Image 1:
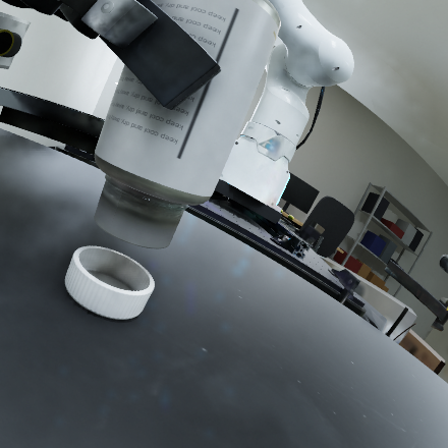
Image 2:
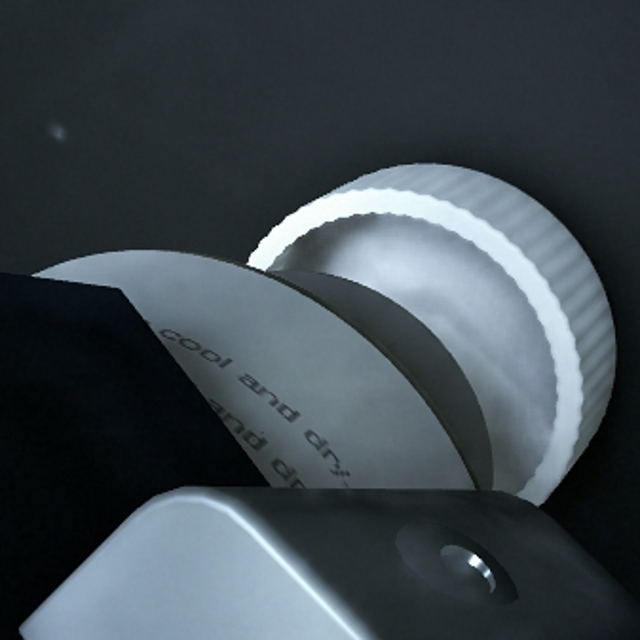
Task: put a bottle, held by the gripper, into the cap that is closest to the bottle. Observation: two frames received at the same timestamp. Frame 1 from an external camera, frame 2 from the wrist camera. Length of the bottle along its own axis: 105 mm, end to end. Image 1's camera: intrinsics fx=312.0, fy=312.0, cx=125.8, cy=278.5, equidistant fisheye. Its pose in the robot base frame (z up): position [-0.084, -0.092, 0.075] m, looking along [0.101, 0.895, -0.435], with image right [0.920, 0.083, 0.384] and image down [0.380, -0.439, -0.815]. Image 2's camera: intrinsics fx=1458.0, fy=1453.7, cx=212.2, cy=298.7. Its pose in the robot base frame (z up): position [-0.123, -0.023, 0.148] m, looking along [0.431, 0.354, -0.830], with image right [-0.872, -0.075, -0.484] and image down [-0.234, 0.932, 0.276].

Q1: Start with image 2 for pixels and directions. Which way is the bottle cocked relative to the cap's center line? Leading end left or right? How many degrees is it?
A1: left, 4°

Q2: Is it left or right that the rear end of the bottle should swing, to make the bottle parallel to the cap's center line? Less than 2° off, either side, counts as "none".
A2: left

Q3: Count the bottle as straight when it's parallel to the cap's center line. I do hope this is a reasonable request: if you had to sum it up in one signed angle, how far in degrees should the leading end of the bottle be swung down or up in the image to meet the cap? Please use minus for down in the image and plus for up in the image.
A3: +3°

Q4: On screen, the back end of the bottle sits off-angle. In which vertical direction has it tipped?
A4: Up

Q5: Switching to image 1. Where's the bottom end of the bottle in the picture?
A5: (132,228)

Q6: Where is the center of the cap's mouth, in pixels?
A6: (115,268)

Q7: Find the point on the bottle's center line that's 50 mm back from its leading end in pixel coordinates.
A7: (174,117)

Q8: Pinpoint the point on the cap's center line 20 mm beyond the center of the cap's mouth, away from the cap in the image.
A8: (132,229)

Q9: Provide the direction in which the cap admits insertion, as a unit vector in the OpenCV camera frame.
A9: [-0.38, 0.81, 0.43]

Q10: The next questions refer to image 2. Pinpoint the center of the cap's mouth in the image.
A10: (392,375)

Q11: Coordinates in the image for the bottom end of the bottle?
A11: (307,453)

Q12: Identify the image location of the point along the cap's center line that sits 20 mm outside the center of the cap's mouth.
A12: (309,444)

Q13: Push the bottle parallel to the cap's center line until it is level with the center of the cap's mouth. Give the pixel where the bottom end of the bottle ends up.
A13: (392,381)

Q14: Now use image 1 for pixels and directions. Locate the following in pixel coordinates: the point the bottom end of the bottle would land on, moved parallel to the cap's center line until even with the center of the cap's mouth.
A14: (115,267)

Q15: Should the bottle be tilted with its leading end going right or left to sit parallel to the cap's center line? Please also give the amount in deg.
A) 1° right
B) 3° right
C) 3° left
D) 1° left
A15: C

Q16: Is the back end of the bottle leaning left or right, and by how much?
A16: Left, 3°
